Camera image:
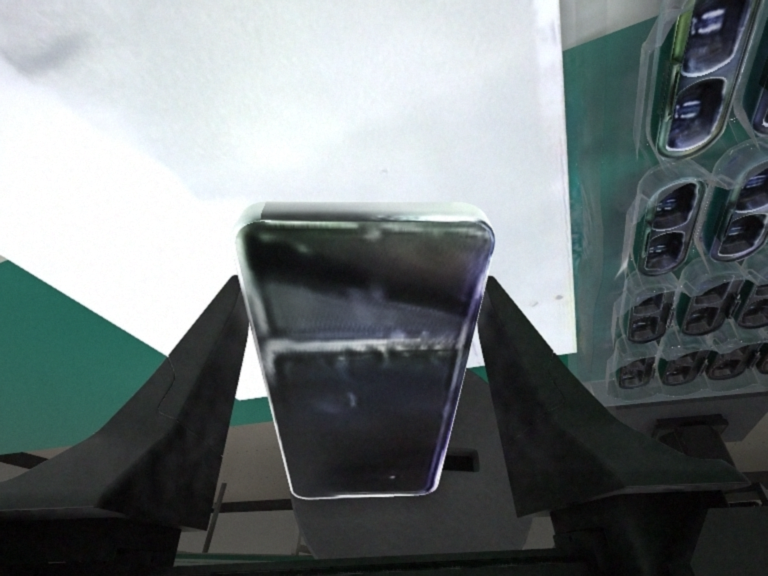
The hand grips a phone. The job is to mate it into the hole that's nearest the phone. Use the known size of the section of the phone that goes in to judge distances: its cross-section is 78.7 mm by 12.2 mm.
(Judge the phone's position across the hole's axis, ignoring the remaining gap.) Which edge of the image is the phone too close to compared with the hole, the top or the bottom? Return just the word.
bottom
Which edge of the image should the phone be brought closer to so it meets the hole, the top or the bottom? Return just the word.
top
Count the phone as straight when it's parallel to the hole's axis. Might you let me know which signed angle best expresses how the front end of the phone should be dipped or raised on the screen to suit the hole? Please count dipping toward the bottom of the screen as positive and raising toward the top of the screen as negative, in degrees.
-14°
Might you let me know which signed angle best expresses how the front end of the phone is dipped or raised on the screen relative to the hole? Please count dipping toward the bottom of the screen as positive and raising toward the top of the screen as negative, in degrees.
+14°
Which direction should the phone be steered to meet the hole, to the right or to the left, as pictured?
It should be steered to the right.
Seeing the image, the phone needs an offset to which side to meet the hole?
The right
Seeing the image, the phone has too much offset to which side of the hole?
The left
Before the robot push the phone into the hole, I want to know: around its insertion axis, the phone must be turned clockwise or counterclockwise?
Clockwise
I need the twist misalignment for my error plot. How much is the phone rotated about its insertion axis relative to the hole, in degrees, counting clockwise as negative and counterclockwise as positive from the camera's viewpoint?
5°
